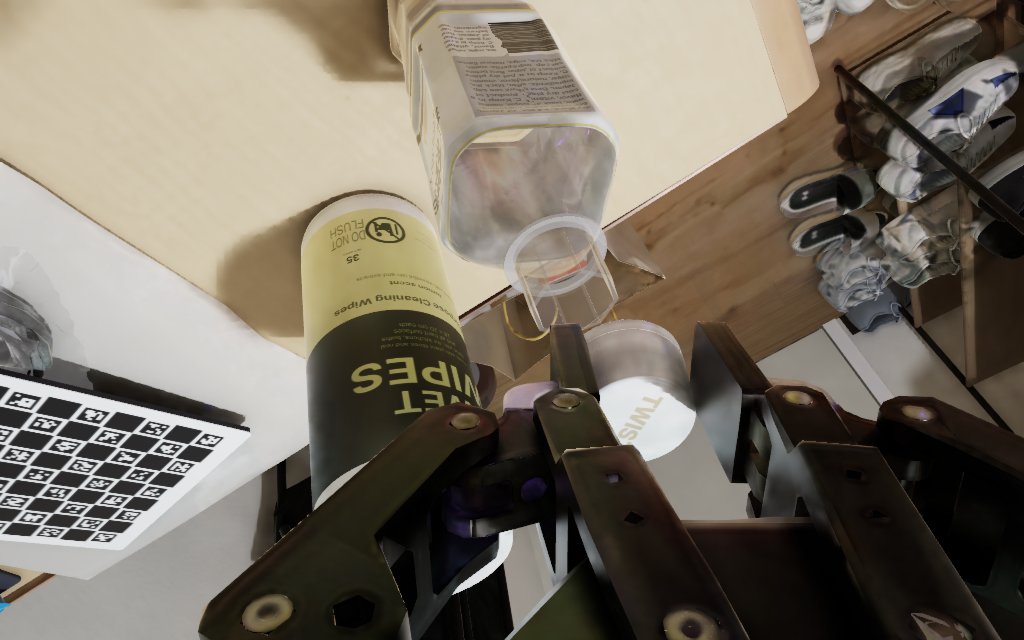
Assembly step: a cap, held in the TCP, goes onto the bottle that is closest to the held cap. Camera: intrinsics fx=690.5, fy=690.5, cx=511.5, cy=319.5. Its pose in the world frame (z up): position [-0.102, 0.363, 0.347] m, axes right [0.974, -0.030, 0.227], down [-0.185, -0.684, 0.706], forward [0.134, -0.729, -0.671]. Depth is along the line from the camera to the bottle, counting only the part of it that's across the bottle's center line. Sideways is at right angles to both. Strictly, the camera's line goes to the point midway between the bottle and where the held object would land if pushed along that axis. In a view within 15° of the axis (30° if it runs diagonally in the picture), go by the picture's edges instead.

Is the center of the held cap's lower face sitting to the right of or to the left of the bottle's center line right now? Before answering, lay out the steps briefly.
Leading end at (621, 367), bottle at (575, 304)
Gap along the axis ≈ 23.1 mm
Pushed straight on, it lands at (595, 307)
Its miss has a component of 17.3 px to the right
Scale that way ≈ 3.47 px/mm
Offset = 17.3 / 3.47 = 5.0 mm
So: right

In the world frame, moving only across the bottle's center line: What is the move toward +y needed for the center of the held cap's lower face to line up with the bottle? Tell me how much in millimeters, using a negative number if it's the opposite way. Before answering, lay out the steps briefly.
Move to the right ≈ -5.0 mm, along [0.95, 0.32, 0.00]
Move further from the camera ≈ -5.0 mm, along [0.32, -0.95, 0.00]
y: -5.0 × 0.32 + -5.0 × -0.95 = 3.2 mm
So: 3.2

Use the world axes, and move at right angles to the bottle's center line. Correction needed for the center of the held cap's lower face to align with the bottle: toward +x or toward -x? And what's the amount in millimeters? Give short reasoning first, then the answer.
Move to the right ≈ -5.0 mm, along [0.95, 0.32, 0.00]
Move further from the camera ≈ -5.0 mm, along [0.32, -0.95, 0.00]
x: -5.0 × 0.95 + -5.0 × 0.32 = -6.4 mm
So: -x, 6.4 mm

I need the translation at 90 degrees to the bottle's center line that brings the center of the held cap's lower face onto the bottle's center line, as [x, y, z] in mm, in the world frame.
[-6.3, 3.1, 0.0]

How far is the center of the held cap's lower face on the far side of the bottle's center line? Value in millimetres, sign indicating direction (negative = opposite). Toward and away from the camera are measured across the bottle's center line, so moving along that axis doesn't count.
5.0

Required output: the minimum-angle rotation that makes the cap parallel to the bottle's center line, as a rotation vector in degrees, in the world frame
[12, 11, 0]

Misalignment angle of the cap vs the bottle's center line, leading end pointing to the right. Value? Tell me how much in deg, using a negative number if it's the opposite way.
6

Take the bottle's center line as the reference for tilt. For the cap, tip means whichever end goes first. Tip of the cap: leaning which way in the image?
Right

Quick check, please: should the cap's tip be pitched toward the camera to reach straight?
Yes

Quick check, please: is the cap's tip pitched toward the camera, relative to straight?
No
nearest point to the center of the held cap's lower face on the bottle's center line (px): (600, 364)
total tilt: 16°
